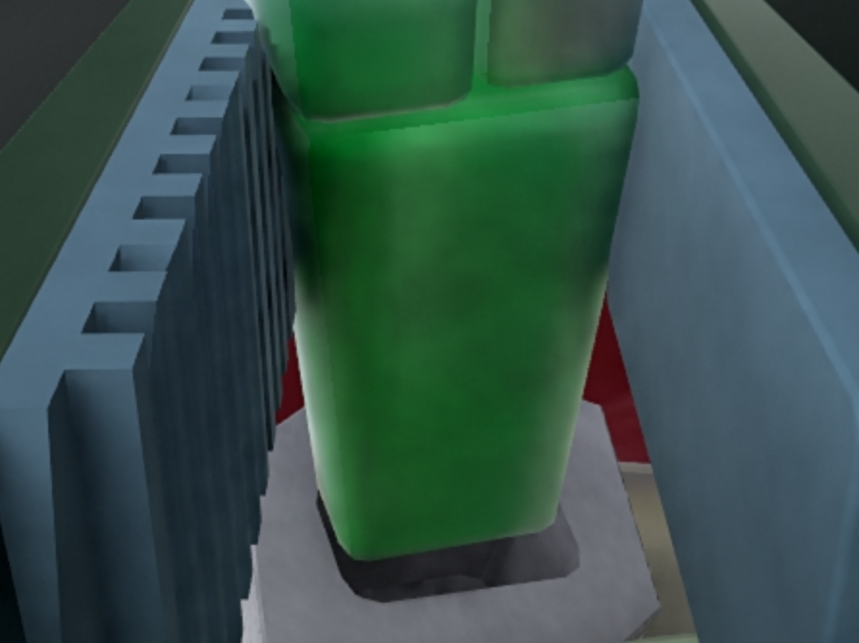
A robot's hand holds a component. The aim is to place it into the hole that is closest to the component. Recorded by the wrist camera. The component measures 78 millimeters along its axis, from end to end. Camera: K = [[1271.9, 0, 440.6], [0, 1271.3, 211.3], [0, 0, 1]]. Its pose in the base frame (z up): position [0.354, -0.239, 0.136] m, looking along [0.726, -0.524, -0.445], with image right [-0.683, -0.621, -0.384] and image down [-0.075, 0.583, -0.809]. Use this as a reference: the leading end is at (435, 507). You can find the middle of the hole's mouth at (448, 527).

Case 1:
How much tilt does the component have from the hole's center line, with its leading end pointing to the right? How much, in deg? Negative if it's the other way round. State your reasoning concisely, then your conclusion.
Leading end at (435, 507)
50 mm back along its center line: (454, 212)
If it were straight, that would be at (530, 217)
The difference has a component of 72.1 px to the left
At about 14.75 px/mm, that's 72.1 / 14.75 = 4.9 mm
Its back end leans asin(4.9 / 50) = 6° that way, so its leading end points to the right
=> 6
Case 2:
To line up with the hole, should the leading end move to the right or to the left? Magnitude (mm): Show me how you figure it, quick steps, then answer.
Leading end at (435, 507), hole at (448, 527)
Gap along the axis ≈ 3.2 mm
Pushed straight in, it lands at (431, 519)
Its miss has a component of 19.0 px to the left
Scale that way ≈ 9.89 px/mm
Offset = 19.0 / 9.89 = 1.9 mm
=> right, 1.9 mm
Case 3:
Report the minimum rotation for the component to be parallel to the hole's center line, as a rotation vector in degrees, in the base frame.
[3, -5, 2]
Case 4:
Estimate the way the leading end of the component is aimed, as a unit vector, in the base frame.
[0.56, -0.06, -0.82]
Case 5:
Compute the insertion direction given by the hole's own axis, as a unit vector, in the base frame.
[0.63, 0.00, -0.78]
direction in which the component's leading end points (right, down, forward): [-0.03, 0.59, 0.81]
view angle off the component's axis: 23°
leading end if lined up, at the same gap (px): (452, 515)
